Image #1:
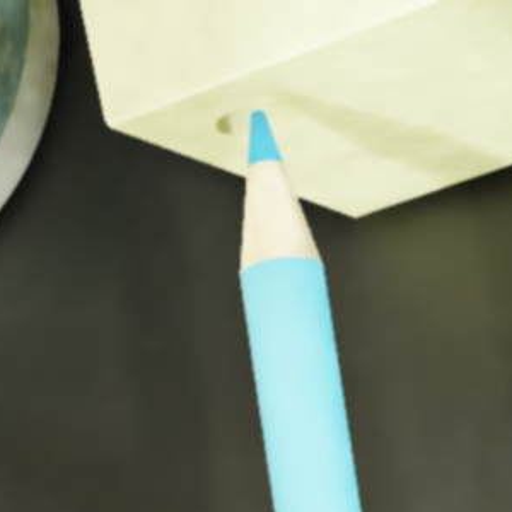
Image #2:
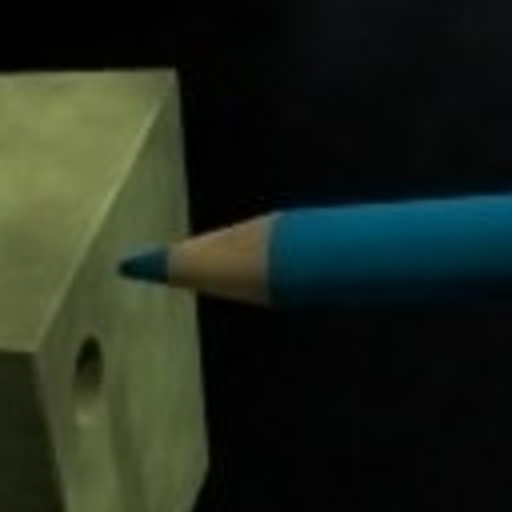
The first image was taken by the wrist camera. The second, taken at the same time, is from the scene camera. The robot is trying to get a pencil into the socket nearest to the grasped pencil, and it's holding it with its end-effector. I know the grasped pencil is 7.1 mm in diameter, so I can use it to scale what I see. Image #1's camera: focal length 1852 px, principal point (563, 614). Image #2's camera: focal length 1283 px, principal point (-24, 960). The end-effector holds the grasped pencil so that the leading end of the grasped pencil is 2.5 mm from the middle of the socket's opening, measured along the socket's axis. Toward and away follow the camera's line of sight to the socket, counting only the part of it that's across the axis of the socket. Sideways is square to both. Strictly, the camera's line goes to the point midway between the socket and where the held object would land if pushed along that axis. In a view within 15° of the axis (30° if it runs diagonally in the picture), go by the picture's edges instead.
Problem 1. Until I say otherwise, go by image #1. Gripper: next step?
Tilt the pencil's back end 3° to the right and 4° further from the camera, pivoting on its leading end. Move the pencil 9.3 mm further from the camera. Then push it straight in.
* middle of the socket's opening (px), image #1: (257, 119)
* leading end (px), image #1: (257, 110)
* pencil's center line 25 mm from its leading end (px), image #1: (299, 389)
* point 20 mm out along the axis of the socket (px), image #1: (302, 331)
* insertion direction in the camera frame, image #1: [-0.22, -0.98, 0.05]
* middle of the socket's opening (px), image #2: (88, 381)
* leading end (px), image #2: (117, 269)
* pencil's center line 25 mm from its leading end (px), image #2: (407, 253)
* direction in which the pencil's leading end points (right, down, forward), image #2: [-0.88, -0.19, 0.44]
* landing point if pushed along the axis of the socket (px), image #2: (90, 268)
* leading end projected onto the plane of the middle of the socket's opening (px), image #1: (251, 82)

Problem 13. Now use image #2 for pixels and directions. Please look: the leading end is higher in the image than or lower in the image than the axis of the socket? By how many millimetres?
higher, 9.2 mm
